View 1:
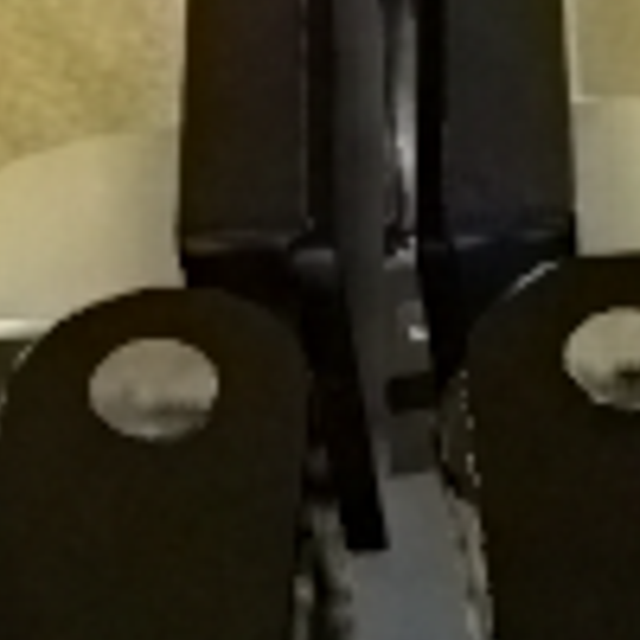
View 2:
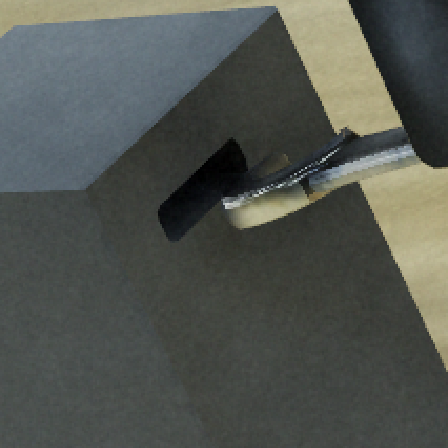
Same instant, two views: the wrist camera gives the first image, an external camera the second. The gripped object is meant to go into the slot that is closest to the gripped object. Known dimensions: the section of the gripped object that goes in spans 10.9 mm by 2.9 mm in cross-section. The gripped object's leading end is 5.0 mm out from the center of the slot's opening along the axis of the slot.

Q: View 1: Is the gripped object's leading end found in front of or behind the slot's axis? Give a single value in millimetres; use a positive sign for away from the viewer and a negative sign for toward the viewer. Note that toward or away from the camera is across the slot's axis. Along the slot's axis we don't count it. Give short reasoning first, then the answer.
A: View 1: leading end at [458, 331], slot at [467, 382]
View 2: leading end at [245, 190], slot at [203, 190]
Let g be the gap along the axis, d the offset away from view 1's camera, and s the offset to the right in view 1
s ≈ 0.1 mm
In view 1 it looks 3.6 mm out along the axis: 0.69 g + 0.72 d = 3.6
In view 2 it looks 0.1 mm across the axis (down is positive): 0.83 d + 0.56 s = 0.1
Solving: g = 5.2 mm, d = 0.1 mm
Final answer: 0.1

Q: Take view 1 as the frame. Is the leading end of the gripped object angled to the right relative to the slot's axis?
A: No

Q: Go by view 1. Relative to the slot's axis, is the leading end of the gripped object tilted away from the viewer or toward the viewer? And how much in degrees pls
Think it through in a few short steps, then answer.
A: If it were straight, the gripped object would be seen about 45° from end-on
It's seen about 34° from end-on
Its rear end leans 45 - 34 = 11° toward the viewer, so its leading end points away from the viewer
Final answer: Away, 11 degrees

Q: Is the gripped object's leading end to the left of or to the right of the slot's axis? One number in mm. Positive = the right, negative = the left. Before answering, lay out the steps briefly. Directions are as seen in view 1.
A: Leading end at [458, 331], slot at [467, 382]
Gap along the axis ≈ 5.0 mm
Pushed straight in, it lands at [468, 381]
Its miss has a component of 1.5 px to the right
Scale that way ≈ 14.44 px/mm
Offset = 1.5 / 14.44 = 0.1 mm
Final answer: 0.1
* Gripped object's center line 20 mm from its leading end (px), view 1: [434, 151]
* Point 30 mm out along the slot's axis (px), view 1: [401, 49]
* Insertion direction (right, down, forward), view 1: [0.13, 0.83, 0.55]
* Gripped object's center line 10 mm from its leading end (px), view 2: [318, 170]
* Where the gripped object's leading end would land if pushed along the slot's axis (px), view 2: [202, 192]

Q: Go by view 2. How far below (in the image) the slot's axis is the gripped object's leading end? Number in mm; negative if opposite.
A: 0.1

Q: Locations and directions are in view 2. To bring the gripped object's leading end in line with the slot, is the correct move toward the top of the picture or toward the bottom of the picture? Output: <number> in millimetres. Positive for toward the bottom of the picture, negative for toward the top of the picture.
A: -0.1
